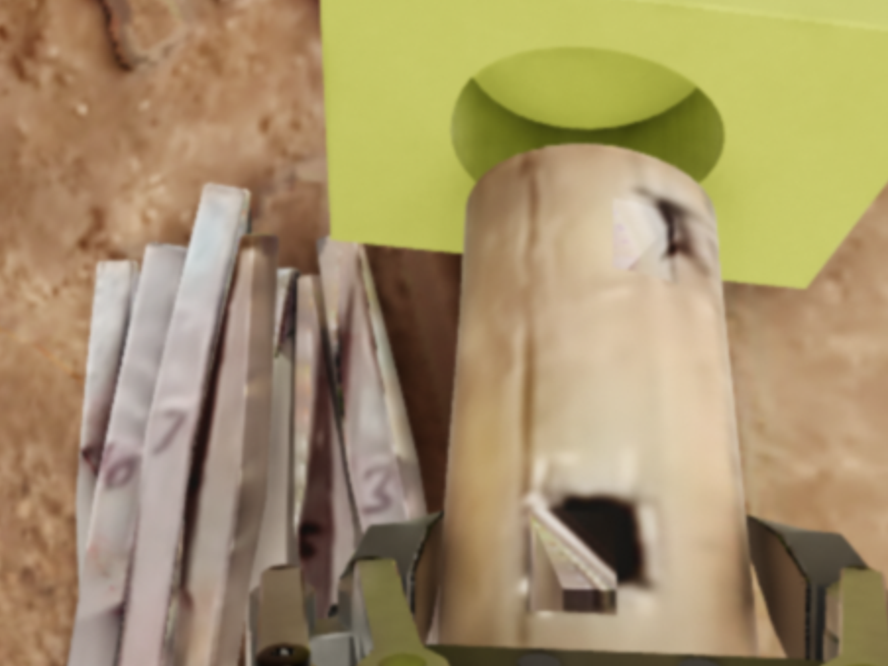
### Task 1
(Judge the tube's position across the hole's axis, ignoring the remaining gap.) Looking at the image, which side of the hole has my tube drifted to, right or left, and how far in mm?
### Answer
Right, 1 mm
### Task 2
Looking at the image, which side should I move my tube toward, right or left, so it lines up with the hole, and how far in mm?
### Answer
Left, 1 mm
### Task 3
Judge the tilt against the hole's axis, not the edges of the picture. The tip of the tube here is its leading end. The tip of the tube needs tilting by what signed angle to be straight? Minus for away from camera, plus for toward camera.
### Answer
+2.8°
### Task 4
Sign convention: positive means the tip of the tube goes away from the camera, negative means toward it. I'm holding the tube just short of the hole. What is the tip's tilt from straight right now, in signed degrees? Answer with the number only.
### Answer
2.8
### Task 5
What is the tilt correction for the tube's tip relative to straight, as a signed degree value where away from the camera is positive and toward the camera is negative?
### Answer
-2.8°
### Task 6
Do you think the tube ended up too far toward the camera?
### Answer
No
